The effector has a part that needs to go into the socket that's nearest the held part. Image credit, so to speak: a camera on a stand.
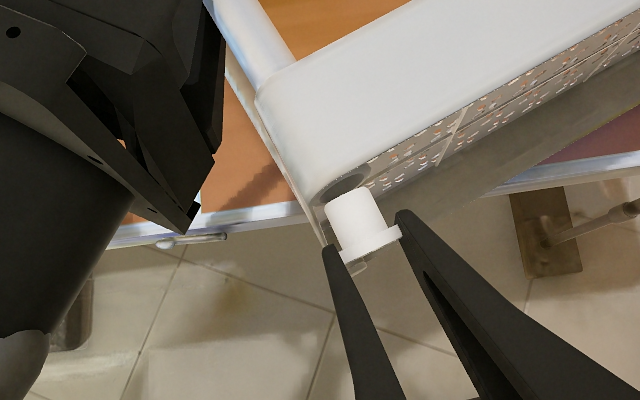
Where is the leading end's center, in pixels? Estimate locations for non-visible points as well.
(344, 196)
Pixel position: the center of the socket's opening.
(341, 188)
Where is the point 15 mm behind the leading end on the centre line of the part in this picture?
(369, 248)
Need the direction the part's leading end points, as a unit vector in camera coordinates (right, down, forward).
[-0.43, -0.89, 0.14]
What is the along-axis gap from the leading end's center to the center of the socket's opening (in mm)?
2.6 mm
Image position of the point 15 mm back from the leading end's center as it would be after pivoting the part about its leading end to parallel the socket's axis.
(374, 245)
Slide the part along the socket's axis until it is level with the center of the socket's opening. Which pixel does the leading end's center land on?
(340, 188)
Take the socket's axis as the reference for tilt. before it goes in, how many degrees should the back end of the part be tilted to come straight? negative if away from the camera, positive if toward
+7.0°
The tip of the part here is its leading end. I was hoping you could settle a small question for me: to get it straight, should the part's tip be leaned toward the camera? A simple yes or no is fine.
No
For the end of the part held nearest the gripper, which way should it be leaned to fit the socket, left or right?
right
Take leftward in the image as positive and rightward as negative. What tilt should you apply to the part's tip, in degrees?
5.1°
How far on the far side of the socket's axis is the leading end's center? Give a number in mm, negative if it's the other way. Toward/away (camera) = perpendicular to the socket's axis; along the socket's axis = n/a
-0.4
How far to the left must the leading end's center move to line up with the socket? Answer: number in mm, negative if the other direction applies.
-0.5
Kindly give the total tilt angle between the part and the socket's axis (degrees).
8.7 deg
